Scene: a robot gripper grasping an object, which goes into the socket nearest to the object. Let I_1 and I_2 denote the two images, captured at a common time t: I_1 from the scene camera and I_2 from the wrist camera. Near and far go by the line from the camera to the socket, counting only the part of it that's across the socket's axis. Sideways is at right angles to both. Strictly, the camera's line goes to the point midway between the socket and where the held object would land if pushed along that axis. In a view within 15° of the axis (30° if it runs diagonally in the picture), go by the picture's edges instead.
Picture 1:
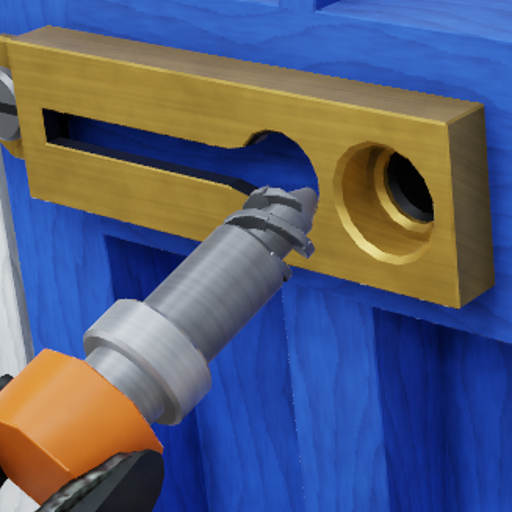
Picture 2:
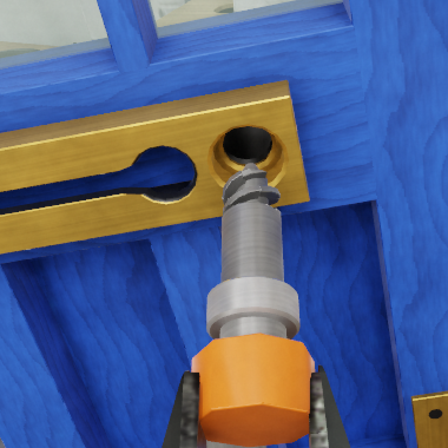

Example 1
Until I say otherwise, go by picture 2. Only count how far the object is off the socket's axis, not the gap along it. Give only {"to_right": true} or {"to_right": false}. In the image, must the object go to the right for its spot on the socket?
{"to_right": false}
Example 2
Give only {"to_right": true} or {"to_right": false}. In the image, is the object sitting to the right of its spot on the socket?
{"to_right": true}
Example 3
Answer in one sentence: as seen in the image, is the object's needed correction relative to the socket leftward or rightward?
Its needed correction is leftward.
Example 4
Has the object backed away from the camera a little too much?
No
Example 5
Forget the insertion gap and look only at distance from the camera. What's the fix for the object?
Move it away from the camera.
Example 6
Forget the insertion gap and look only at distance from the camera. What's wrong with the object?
Too close to the camera.
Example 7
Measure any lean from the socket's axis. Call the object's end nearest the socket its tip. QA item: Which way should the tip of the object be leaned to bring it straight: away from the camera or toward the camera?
The tip should be leaned 22° away from the camera.
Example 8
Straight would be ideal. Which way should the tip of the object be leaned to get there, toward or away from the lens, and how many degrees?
Away from the lens, 22°
